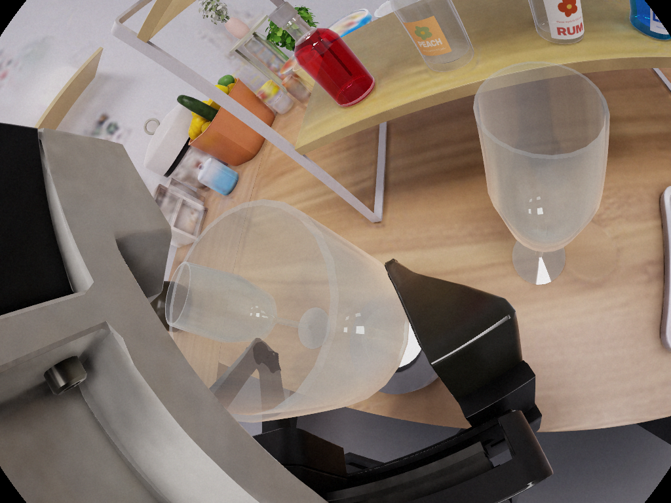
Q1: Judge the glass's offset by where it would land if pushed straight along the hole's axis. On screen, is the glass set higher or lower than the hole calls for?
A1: higher

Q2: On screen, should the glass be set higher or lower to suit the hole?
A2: lower

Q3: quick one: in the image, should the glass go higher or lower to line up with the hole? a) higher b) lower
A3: b

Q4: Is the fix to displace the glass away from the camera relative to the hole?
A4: Yes

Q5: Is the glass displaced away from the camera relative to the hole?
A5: No

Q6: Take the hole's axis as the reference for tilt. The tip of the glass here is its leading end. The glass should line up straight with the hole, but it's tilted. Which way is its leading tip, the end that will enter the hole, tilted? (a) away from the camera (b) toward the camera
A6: a
